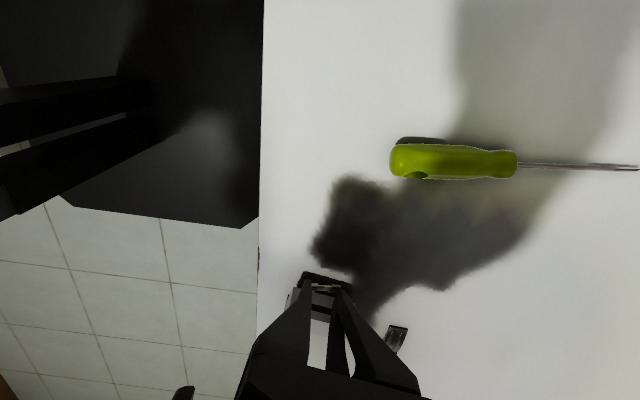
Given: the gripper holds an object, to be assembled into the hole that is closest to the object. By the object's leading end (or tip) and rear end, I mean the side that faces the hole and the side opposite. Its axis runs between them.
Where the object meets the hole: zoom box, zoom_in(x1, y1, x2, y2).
zoom_in(270, 240, 370, 340)
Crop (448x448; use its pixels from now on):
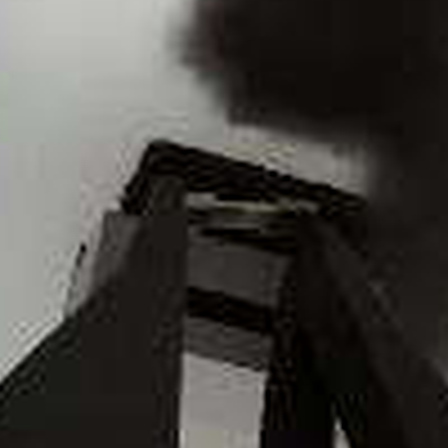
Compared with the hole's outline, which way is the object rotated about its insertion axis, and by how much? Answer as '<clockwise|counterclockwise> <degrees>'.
counterclockwise 11.8
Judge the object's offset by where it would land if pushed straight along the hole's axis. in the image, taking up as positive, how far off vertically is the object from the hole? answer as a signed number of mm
+3.8 mm
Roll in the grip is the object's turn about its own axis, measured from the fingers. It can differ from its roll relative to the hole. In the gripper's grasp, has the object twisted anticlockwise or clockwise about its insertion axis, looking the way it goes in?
Anticlockwise
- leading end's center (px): [228, 227]
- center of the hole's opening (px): [218, 307]
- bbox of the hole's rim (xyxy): [149, 277, 285, 337]
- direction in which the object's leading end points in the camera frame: [-0.27, 0.56, 0.78]
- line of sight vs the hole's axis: 25.3°
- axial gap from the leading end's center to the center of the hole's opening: 20.8 mm
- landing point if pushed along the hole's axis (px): [192, 281]
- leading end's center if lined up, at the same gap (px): [256, 255]
